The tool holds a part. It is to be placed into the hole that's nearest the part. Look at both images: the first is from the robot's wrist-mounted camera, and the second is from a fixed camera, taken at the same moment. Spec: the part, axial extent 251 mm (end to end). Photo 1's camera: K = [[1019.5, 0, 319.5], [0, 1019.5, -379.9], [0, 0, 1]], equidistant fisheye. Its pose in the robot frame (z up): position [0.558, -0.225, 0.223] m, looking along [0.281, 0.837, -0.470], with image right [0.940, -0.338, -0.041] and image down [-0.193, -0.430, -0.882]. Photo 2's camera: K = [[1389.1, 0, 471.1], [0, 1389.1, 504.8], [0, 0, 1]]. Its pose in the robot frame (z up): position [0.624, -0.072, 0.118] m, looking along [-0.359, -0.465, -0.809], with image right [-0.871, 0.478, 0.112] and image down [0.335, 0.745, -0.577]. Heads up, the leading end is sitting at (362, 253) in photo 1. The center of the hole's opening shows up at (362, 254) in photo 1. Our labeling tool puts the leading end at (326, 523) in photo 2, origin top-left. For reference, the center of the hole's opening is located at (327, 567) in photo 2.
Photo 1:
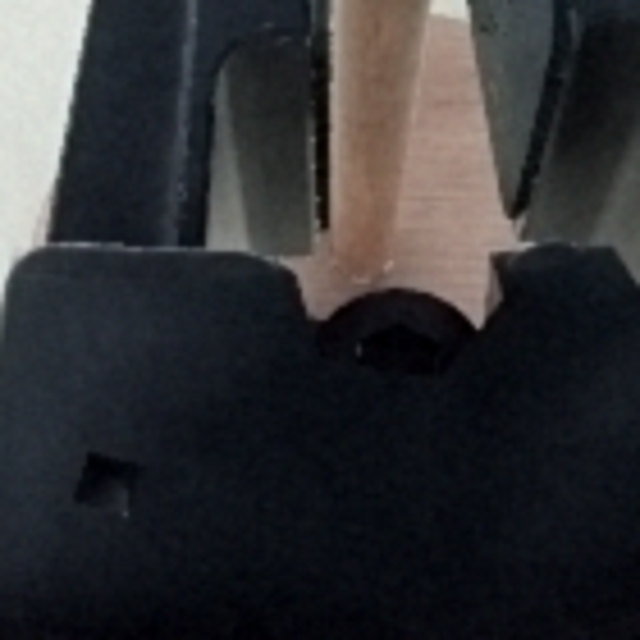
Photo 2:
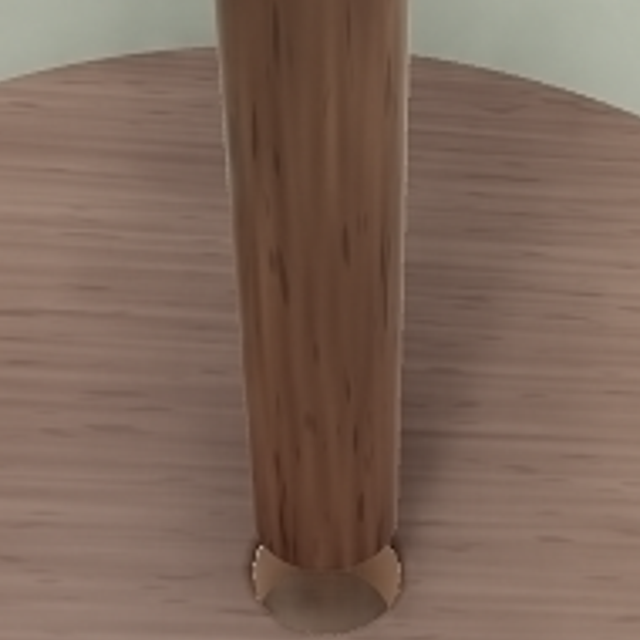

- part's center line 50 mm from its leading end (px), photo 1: (369, 175)
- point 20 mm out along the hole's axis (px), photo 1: (361, 211)
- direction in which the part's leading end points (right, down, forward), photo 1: [0.01, 0.78, 0.62]
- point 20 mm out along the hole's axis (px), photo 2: (334, 421)
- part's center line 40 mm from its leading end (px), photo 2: (314, 84)
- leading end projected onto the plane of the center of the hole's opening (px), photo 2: (324, 549)
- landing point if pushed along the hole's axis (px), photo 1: (362, 261)
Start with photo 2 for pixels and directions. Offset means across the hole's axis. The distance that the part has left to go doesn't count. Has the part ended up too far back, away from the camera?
Yes
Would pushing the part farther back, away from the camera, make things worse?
Yes
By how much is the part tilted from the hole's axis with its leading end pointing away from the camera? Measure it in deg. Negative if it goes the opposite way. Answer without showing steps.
-10.2
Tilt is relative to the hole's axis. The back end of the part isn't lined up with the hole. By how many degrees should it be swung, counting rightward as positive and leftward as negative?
+3.0°
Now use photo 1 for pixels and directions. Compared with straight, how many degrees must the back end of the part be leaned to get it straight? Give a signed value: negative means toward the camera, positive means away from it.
+10.5°
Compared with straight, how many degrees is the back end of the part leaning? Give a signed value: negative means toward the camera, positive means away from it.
-10.5°
